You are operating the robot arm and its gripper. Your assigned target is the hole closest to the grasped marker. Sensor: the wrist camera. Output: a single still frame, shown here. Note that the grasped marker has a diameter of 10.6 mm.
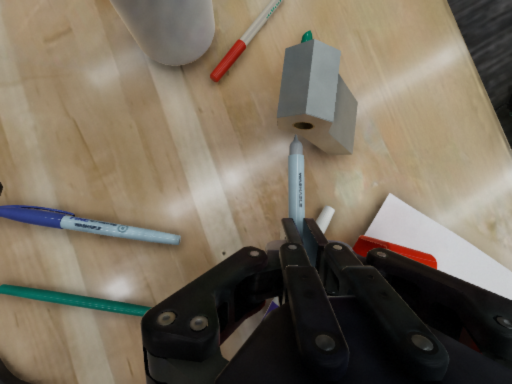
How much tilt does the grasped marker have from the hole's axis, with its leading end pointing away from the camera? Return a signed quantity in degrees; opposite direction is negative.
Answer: 0.8
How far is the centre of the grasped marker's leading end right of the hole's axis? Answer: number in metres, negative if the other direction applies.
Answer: -0.0043
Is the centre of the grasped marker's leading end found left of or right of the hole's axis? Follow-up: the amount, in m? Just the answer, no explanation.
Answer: left, 0.0043 m
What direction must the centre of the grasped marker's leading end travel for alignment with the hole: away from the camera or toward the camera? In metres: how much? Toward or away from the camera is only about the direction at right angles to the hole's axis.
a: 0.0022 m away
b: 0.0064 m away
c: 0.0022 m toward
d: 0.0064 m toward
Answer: d
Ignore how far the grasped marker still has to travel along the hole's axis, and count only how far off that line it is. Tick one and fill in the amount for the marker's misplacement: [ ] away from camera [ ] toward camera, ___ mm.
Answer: Away from camera, 6.4 mm
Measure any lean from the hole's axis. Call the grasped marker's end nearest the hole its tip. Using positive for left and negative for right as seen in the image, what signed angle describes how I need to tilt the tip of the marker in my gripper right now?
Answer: -6.9°
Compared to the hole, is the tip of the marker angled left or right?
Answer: Left.
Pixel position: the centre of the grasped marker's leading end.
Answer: (295, 134)
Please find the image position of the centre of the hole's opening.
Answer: (303, 126)
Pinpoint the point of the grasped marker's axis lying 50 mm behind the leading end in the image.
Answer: (296, 209)
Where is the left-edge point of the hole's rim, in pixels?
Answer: (293, 125)
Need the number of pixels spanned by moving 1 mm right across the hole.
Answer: 1.6
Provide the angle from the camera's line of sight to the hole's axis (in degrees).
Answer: 69.6 degrees
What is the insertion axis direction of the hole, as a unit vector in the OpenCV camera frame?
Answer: [0.13, -0.99, 0.09]
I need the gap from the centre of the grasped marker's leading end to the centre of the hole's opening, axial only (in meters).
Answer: 0.0040 m
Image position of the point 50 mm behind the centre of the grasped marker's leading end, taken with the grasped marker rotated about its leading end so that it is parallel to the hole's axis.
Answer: (286, 209)
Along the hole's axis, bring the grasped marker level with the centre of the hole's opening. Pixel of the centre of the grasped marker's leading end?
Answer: (296, 128)
